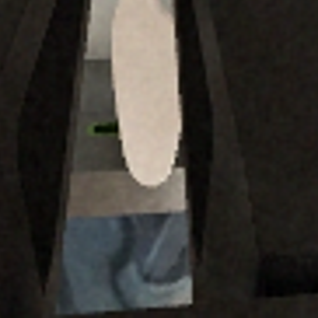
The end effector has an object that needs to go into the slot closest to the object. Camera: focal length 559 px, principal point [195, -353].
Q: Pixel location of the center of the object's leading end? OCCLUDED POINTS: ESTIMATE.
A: [149, 183]
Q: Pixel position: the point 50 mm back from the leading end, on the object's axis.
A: [149, 81]
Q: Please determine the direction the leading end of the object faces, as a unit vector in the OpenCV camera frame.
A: [-0.03, 0.91, 0.40]
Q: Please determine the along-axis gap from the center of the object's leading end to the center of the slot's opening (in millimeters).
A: 8.1 mm
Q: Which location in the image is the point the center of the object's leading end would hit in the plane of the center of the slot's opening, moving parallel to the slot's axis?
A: [148, 198]
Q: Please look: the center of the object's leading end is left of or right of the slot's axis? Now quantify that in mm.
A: right, 10.6 mm
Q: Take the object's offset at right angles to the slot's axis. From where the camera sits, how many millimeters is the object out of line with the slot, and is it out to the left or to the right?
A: 10.6 mm, to the right
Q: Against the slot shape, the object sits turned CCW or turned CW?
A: CW
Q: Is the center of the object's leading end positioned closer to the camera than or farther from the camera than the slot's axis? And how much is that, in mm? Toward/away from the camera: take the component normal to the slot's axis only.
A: closer, 17.2 mm
